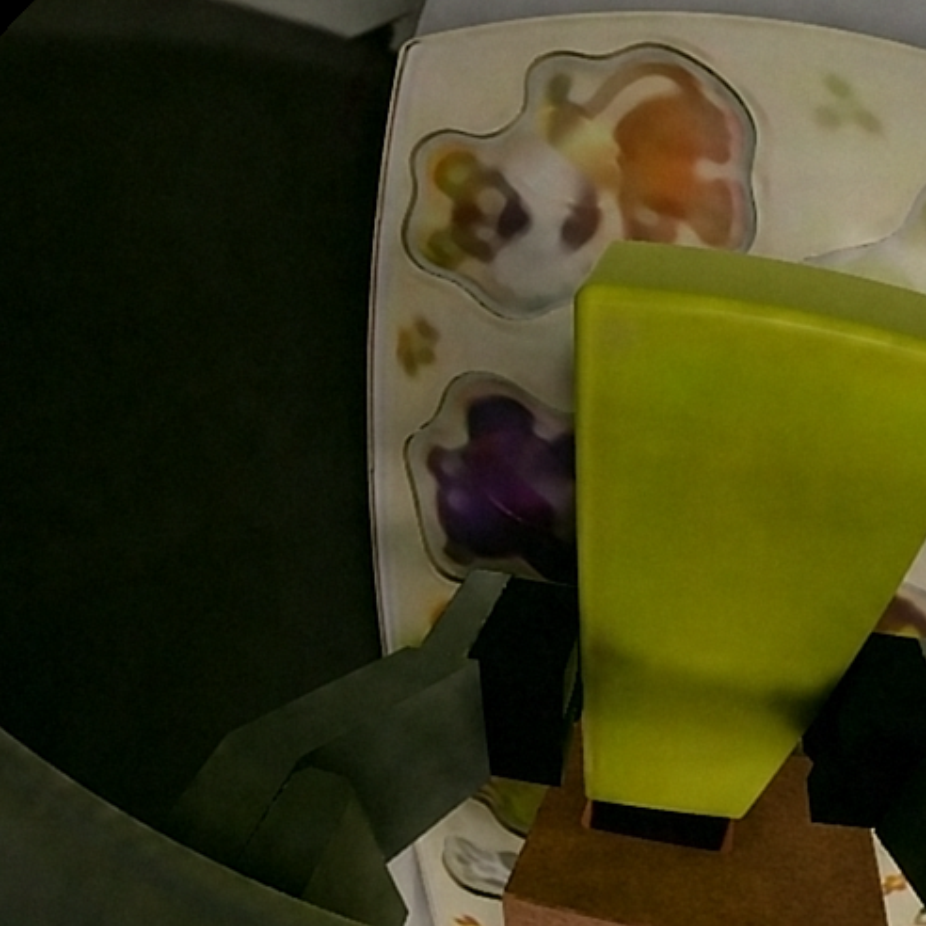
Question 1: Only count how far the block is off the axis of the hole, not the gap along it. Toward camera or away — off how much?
1.6 mm toward the camera.
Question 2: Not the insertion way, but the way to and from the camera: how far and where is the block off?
1.6 mm too close to the camera
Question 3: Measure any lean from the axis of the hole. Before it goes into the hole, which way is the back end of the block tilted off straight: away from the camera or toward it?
The back end is tilted 25.5° toward the camera.
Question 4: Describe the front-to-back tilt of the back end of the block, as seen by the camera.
Leaning toward the camera
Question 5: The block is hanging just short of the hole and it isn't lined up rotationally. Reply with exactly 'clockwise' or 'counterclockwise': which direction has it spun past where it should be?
counterclockwise
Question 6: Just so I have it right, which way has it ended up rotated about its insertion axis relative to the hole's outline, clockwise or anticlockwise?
Anticlockwise
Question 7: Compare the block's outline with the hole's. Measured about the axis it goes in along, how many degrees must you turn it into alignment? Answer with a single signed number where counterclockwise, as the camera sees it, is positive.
-4.0 degrees
